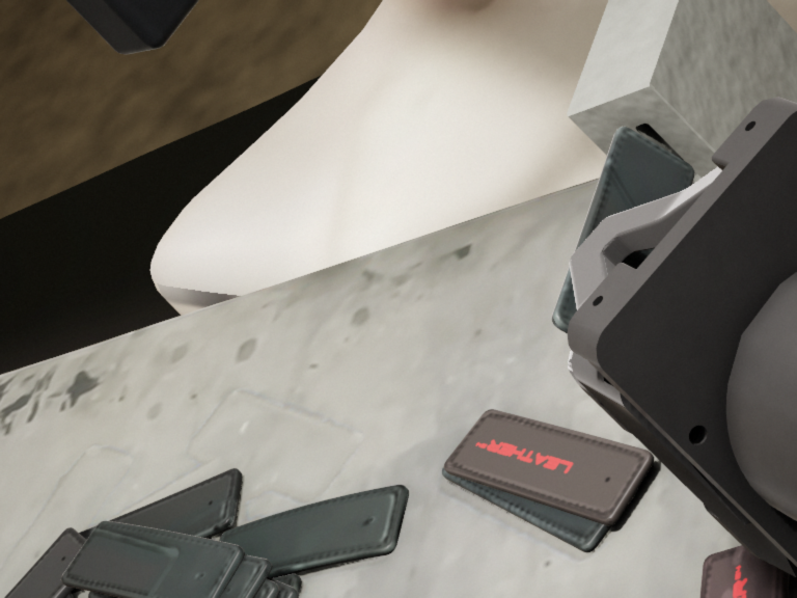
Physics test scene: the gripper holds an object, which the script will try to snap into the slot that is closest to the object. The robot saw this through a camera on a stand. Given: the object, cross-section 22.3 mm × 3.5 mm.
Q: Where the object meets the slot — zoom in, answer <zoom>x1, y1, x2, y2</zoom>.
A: <zoom>570, 60, 770, 260</zoom>
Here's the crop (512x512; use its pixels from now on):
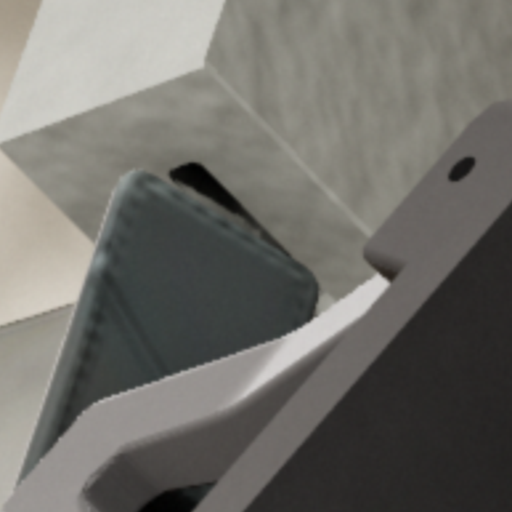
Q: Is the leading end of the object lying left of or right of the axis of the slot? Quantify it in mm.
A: 3.4 mm left
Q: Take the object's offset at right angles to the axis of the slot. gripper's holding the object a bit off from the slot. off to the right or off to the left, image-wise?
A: to the left
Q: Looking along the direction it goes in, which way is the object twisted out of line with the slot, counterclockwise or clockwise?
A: It's twisted 21° counterclockwise out of line.
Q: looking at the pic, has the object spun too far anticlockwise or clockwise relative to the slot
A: anticlockwise
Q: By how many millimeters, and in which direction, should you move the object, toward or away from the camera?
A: 4.5 mm away from the camera
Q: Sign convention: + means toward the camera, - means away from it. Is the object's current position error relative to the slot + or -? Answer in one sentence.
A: The error is +.
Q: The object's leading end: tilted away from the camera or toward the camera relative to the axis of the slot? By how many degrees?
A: 5° away
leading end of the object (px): (222, 223)
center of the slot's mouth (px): (254, 242)
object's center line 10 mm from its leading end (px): (198, 297)
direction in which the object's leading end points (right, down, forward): [0.29, -0.72, 0.63]
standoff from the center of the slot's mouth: 2.8 mm
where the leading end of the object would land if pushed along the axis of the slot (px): (230, 202)
